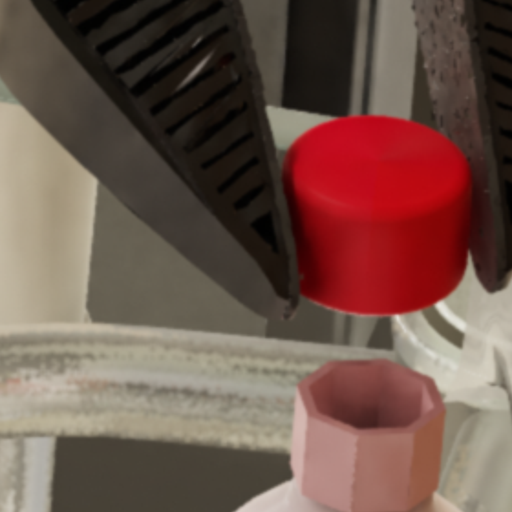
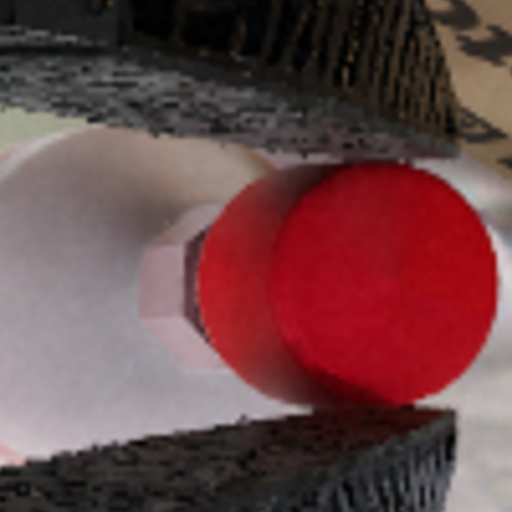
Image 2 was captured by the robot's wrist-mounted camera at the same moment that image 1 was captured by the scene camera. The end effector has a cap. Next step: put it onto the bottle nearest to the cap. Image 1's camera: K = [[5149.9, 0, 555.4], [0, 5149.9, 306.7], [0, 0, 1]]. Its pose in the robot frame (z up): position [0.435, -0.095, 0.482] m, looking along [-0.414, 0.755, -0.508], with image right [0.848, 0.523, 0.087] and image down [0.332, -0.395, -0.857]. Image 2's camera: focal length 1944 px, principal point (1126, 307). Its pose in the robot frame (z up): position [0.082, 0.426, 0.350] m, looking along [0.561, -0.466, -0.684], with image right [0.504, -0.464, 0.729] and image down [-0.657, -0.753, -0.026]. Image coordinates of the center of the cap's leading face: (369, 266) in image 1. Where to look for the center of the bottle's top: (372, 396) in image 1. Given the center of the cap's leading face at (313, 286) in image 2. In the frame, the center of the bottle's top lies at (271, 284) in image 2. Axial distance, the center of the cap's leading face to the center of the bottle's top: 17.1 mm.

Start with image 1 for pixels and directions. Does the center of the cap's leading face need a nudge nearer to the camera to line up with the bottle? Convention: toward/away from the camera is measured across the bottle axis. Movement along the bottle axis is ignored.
Yes
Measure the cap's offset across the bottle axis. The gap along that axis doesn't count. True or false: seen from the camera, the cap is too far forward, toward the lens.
False
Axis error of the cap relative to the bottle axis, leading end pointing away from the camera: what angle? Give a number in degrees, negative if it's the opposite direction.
4
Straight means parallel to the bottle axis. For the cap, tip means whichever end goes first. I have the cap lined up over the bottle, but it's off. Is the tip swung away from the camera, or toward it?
Away from the camera.
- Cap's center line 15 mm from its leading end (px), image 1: (377, 164)
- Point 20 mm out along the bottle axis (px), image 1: (383, 258)
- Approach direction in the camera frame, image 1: [-0.09, 0.86, 0.51]
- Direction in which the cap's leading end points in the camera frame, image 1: [-0.09, 0.82, 0.57]
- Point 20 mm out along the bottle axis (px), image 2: (358, 277)
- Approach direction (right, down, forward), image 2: [-0.73, 0.03, 0.68]
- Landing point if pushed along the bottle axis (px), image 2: (240, 291)
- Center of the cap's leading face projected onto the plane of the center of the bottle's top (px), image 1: (360, 383)
